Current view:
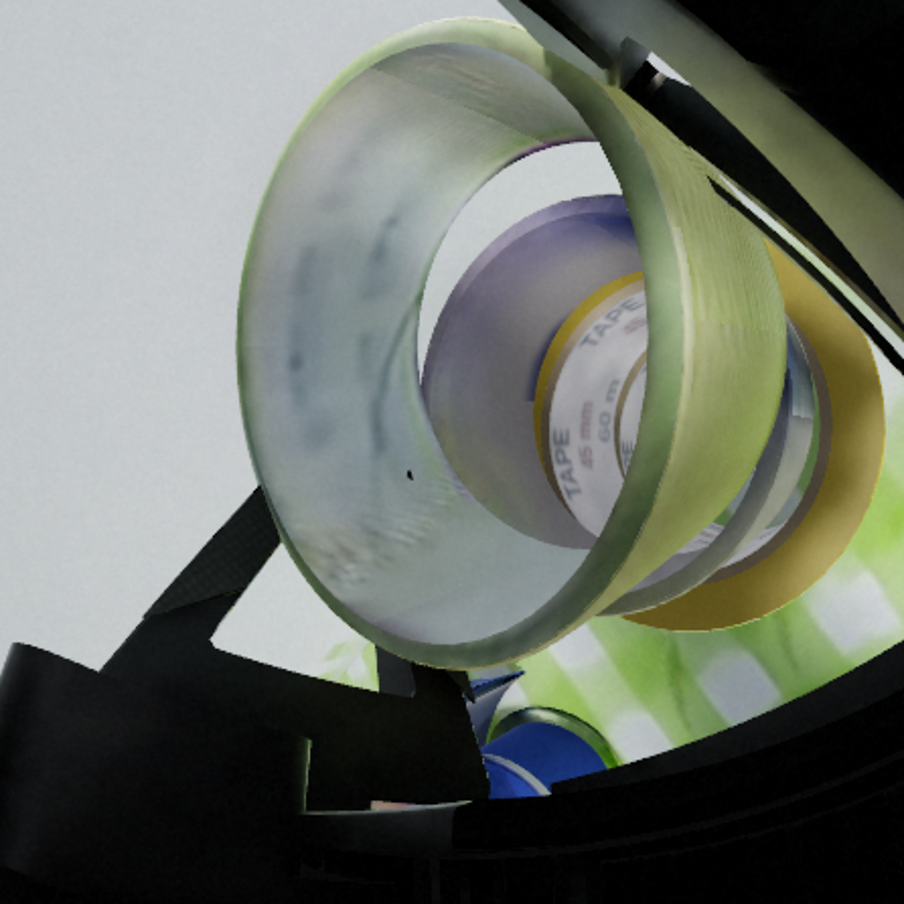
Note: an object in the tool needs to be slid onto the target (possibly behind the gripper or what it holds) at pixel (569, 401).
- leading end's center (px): [555, 345]
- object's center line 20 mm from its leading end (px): [482, 343]
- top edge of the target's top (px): [605, 190]
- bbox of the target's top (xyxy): [418, 192, 789, 617]
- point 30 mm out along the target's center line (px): [464, 388]
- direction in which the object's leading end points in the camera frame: [0.67, -0.01, 0.74]
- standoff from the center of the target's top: 7.1 mm
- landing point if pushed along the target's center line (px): [575, 350]
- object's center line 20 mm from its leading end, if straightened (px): [485, 326]
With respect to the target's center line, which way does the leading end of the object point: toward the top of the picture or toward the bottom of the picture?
up
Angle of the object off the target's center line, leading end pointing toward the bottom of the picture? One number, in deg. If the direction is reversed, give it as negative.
-8
